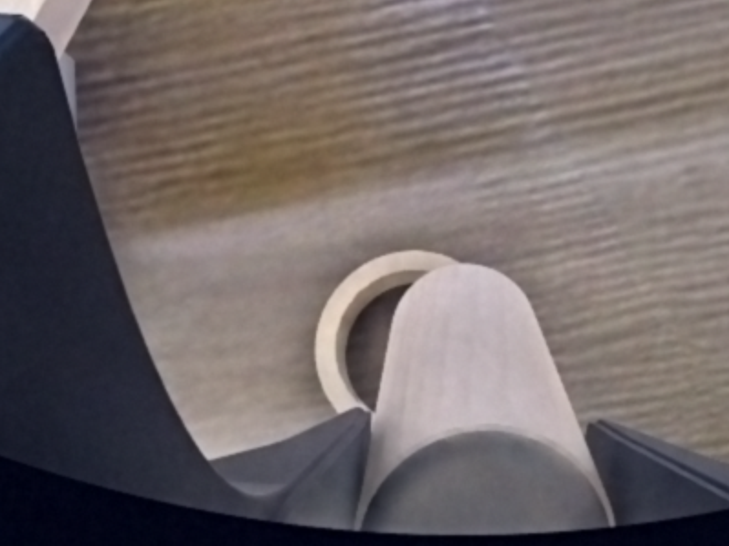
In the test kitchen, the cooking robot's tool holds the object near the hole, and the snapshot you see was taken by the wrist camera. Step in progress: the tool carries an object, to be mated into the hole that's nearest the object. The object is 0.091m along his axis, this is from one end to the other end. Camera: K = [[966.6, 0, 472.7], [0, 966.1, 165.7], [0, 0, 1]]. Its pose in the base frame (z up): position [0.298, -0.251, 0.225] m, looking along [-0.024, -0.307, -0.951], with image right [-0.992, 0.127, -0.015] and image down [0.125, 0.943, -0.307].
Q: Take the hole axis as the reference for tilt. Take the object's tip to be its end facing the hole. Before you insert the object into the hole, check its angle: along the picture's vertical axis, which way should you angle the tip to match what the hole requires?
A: Down
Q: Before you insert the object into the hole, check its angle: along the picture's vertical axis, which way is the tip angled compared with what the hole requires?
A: Up
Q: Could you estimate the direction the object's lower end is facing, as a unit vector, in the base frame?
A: [0.00, -0.40, -0.92]
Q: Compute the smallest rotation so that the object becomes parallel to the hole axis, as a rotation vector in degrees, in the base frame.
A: [24, 0, 0]
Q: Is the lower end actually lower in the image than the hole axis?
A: no
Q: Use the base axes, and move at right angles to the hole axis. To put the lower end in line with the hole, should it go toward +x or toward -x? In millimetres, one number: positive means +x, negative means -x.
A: 12
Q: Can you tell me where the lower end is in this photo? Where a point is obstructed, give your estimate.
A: x=464, y=335
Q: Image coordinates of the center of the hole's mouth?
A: x=411, y=344
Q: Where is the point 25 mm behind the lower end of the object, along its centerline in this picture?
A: x=467, y=373
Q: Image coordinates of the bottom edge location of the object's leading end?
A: x=463, y=406
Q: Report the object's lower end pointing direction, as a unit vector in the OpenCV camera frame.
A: [-0.03, -0.10, 0.99]
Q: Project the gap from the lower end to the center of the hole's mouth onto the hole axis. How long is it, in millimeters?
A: Can't tell exactly when looking along the axis: roughly 0 to 20 mm. A side view would help.
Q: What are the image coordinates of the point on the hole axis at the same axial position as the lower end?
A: x=408, y=338
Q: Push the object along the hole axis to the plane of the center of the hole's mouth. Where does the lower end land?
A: x=465, y=341
